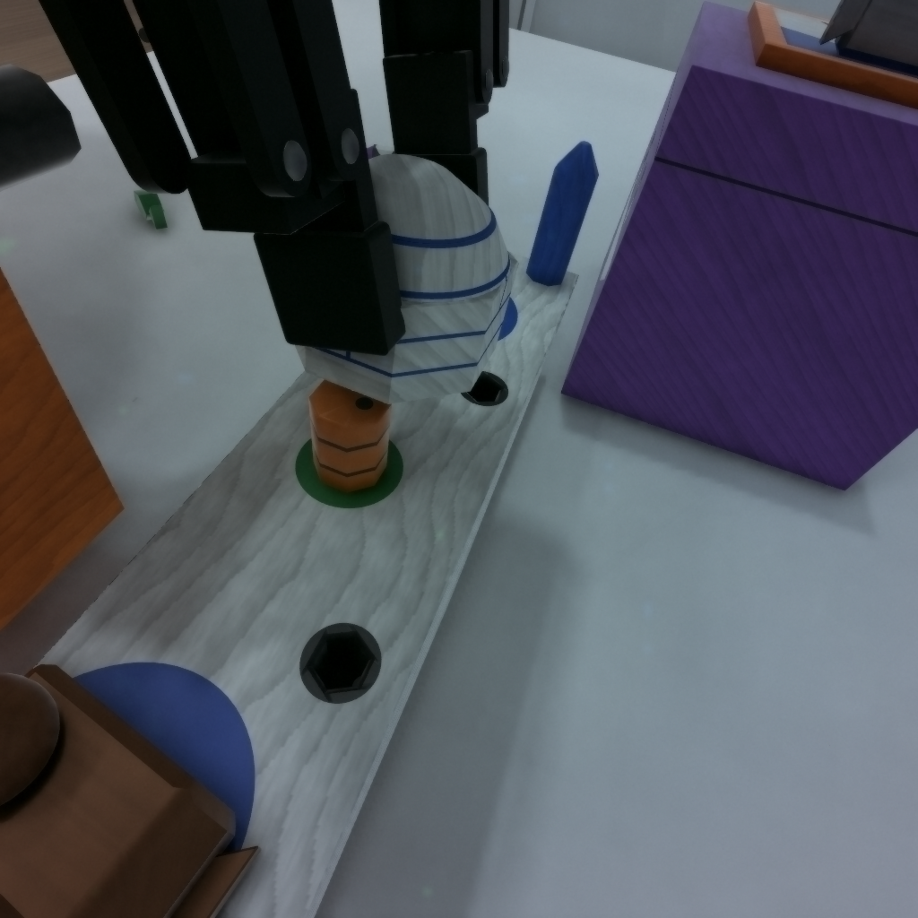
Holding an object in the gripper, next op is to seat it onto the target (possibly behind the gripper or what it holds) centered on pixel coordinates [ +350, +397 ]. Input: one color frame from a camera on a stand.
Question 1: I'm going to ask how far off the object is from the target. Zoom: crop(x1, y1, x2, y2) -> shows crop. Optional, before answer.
crop(200, 130, 640, 570)
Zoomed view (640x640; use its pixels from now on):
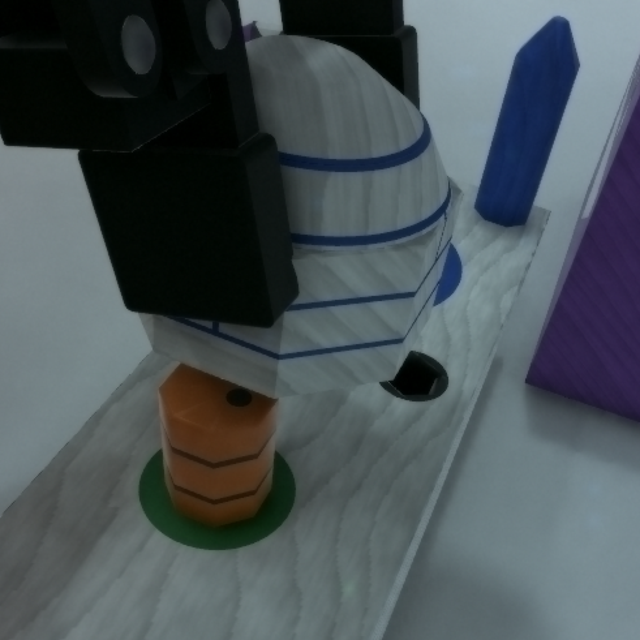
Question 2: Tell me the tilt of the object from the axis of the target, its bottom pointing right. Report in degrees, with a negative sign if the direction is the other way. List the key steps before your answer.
Bottom at (281, 300)
30 mm back along its center line: (307, 66)
If it were straight, that would be at (297, 71)
The difference has a component of 10.0 px right
At about 9.43 px/mm, that's 10.0 / 9.43 = 1.1 mm
Its rear end leans asin(1.1 / 30) = 2° that way, so its bottom points left
Answer: -2
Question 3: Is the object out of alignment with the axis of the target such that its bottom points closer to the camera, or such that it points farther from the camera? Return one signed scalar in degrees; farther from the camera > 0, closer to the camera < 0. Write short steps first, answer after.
If it were straight, the object would be seen about 53° from end-on
It's seen about 56° from end-on
Its rear end leans 56 - 53 = 3° farther from the camera, so its bottom points closer to the camera
Answer: -3
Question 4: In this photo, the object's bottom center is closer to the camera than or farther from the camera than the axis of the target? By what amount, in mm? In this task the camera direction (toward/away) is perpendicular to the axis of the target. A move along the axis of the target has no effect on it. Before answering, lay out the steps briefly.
Bottom at (281, 300), target at (219, 389)
Gap along the axis ≈ 9.3 mm
Pushed straight on, it lands at (277, 352)
Its miss has a component of 39.9 px farther from the camera
Scale that way ≈ 4.86 px/mm
Offset = 39.9 / 4.86 = 8.2 mm
Answer: farther, 8.2 mm
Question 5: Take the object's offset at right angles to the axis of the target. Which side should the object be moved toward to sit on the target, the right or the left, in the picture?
left
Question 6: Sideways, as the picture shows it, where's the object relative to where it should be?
Too far right
